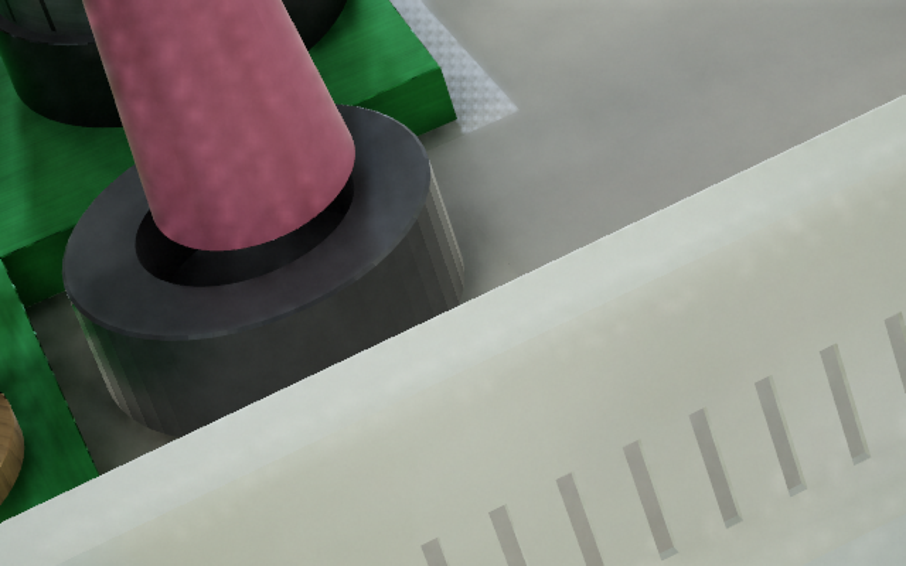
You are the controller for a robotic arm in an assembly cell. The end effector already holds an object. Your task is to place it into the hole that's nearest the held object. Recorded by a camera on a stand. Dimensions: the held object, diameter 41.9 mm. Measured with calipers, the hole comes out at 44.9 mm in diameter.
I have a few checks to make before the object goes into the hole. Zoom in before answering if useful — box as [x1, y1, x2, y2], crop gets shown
[0, 0, 520, 520]
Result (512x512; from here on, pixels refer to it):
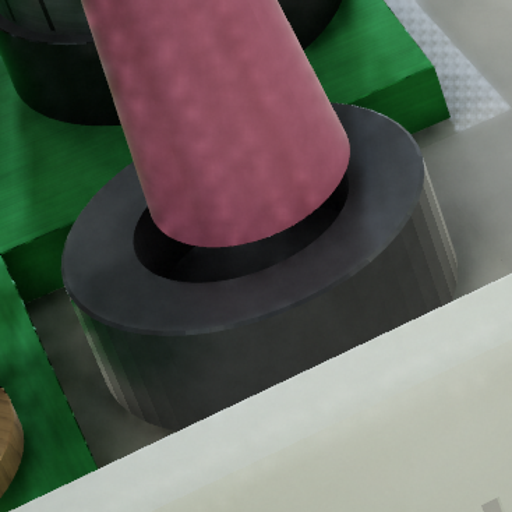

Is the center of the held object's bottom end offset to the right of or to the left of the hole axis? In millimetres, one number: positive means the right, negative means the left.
4.1

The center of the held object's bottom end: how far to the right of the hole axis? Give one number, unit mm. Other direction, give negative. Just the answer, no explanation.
4.1

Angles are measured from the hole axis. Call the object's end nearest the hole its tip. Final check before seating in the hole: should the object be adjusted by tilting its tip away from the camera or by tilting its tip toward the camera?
It should be adjusted by tilting its tip 5° toward the camera.

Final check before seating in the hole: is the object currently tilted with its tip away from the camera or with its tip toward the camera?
It is tilted with its tip 5° away from the camera.

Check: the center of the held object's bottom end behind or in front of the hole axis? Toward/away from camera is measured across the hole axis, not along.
Behind

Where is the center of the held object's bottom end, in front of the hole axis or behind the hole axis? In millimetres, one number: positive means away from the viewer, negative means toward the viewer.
1.8

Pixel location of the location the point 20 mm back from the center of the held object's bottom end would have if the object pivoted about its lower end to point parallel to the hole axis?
[218, 93]

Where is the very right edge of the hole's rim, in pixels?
[346, 171]

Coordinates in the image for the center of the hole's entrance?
[240, 211]

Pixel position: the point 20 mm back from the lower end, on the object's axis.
[217, 99]

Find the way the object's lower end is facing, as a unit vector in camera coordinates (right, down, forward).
[0.27, 0.72, 0.64]

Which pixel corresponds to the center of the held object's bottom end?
[249, 175]

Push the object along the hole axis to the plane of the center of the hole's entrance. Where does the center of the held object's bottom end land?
[258, 199]

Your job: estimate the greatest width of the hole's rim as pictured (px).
226 px

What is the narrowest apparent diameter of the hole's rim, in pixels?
121 px

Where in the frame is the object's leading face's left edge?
[150, 215]

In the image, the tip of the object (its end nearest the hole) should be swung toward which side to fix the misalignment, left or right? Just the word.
left

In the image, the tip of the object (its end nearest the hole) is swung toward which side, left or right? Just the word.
right
